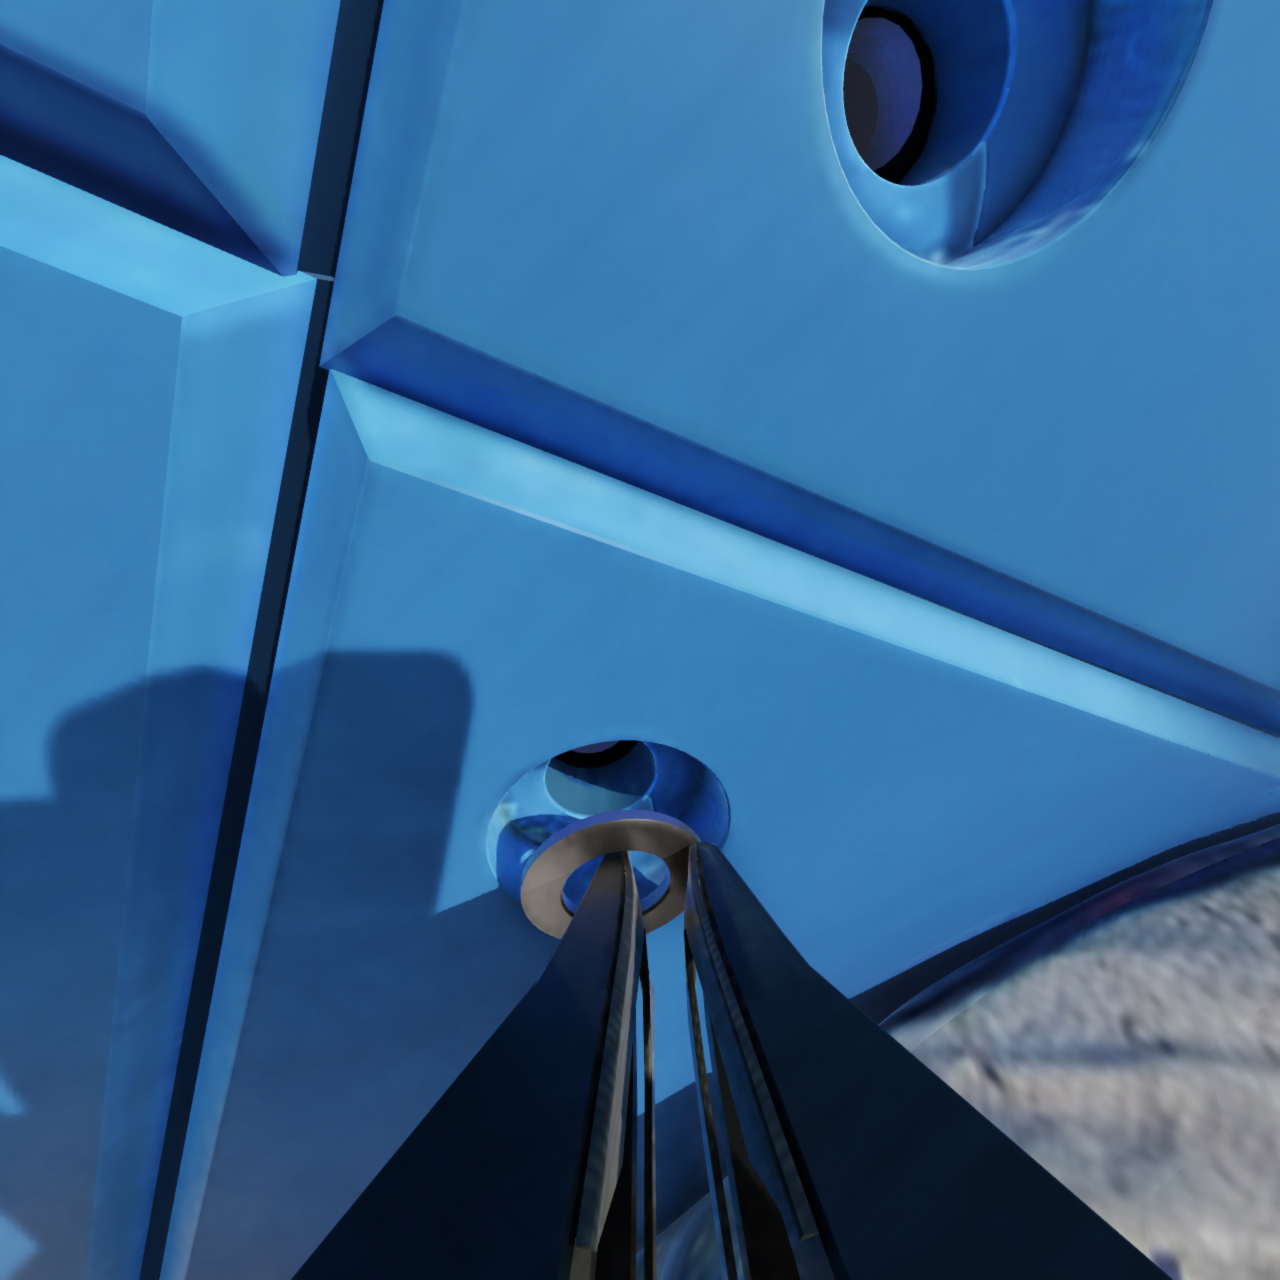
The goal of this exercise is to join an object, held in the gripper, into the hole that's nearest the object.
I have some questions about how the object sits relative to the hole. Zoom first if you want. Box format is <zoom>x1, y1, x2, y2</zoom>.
<zoom>300, 610, 780, 1090</zoom>
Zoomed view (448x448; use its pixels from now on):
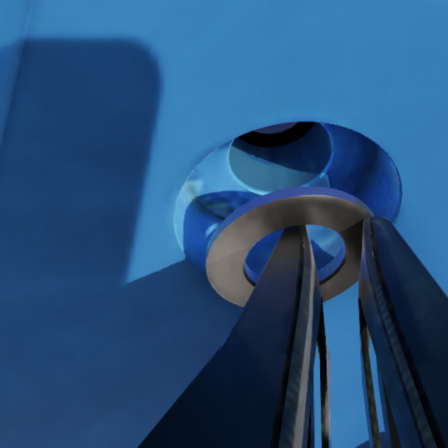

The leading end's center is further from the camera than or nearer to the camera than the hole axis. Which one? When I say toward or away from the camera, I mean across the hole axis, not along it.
Further

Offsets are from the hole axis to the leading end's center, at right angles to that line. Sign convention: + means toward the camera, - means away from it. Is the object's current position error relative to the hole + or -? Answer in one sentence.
The error is -.

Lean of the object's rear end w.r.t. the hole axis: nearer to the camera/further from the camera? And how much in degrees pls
Further, 3°

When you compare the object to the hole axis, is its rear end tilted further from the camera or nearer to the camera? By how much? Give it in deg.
Further, 3°

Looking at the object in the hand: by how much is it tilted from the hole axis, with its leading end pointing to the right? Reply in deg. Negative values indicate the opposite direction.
-1

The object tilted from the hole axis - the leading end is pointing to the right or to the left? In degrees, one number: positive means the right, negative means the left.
-1

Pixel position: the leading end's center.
(293, 246)

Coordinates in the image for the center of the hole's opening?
(292, 212)

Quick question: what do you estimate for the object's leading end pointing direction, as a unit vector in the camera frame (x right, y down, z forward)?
[-0.19, -0.52, 0.83]

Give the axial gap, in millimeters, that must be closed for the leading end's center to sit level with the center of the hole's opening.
4 mm

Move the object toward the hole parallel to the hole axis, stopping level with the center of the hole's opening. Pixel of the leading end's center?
(290, 227)
